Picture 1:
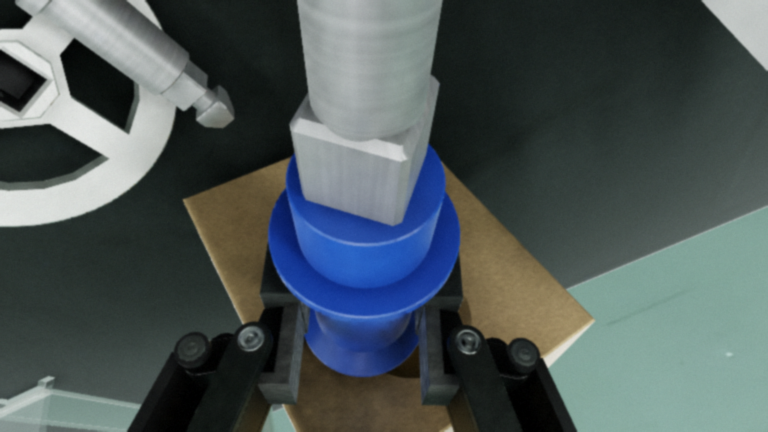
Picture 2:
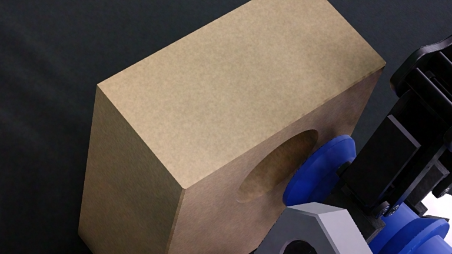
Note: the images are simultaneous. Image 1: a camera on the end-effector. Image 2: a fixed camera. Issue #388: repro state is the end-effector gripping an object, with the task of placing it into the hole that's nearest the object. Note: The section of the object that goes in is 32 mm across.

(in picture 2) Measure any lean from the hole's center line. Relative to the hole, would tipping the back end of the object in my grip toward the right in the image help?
No
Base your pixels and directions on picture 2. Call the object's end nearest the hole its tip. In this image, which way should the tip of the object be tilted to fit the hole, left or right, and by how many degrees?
Right, 5 degrees
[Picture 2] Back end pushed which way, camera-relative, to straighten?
Away from the camera.
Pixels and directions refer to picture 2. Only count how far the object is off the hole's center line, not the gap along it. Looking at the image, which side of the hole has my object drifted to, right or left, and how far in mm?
Right, 9.0 mm
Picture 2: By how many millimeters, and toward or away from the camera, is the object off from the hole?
9.5 mm away from the camera.
